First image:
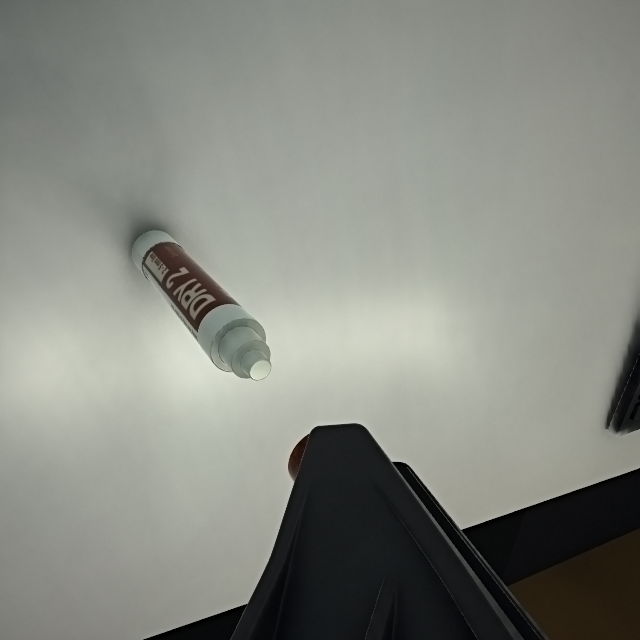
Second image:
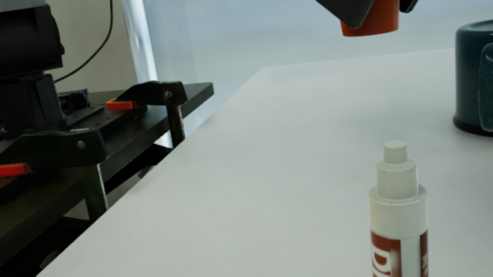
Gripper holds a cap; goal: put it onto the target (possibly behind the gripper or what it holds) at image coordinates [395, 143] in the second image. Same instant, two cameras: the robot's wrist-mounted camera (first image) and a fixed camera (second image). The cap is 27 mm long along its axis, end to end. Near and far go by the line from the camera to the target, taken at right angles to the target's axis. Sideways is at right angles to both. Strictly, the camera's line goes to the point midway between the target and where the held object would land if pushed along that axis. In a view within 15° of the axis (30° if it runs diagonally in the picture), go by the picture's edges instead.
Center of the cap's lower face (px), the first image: (316, 456)
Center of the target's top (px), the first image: (260, 370)
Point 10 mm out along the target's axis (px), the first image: (277, 388)
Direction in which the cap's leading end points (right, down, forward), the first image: [-0.49, -0.40, 0.77]
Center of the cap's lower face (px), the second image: (370, 32)
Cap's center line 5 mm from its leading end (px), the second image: (369, 14)
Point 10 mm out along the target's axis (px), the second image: (393, 110)
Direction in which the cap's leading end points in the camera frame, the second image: [0.14, 0.95, 0.27]
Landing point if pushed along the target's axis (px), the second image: (378, 143)
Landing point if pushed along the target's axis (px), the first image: (255, 386)
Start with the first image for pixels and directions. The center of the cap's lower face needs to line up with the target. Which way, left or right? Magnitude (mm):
3.7 mm right
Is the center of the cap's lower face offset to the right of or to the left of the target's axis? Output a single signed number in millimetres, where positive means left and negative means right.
3.7
